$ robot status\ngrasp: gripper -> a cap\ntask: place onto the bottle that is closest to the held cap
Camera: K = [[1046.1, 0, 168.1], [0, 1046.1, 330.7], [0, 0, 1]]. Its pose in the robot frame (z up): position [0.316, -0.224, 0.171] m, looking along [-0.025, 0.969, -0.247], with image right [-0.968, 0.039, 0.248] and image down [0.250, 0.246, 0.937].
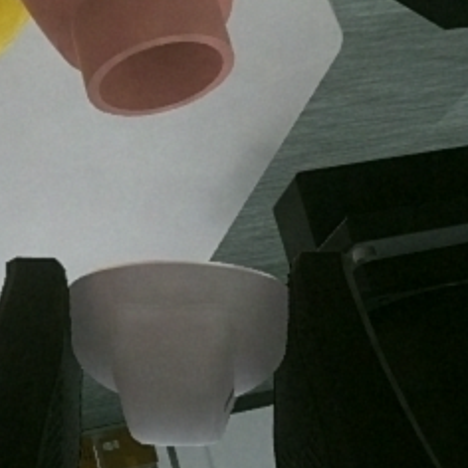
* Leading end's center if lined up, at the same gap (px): (213, 261)

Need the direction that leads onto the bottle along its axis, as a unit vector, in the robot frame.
[0.00, 0.00, -1.00]
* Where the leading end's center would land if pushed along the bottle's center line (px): (132, 115)
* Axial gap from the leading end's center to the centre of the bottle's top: 25 mm
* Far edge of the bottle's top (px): (169, 111)

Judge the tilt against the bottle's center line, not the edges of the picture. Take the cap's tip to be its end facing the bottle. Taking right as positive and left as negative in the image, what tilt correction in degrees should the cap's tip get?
-16°

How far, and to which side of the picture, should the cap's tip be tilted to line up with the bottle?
16° to the left

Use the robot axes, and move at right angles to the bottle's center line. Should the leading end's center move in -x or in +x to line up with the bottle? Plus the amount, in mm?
4 mm -x
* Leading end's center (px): (180, 289)
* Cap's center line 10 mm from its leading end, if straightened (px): (200, 364)

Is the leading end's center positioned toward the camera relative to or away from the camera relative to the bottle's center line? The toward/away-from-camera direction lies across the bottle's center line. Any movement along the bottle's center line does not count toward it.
Away

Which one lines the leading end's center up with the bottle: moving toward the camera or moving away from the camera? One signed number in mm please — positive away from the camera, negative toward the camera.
-8

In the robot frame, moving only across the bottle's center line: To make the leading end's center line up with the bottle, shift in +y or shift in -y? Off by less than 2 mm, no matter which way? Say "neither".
-y
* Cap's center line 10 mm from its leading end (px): (178, 367)
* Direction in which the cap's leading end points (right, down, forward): [0.03, -0.97, 0.22]

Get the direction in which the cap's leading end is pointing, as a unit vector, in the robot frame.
[-0.27, -0.02, -0.96]
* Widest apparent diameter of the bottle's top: 153 px
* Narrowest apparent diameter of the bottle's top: 73 px
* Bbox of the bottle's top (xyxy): [86, 34, 234, 116]

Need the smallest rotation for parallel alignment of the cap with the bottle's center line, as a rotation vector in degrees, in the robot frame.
[1, -16, 0]
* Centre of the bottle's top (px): (161, 77)
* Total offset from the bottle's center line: 9 mm
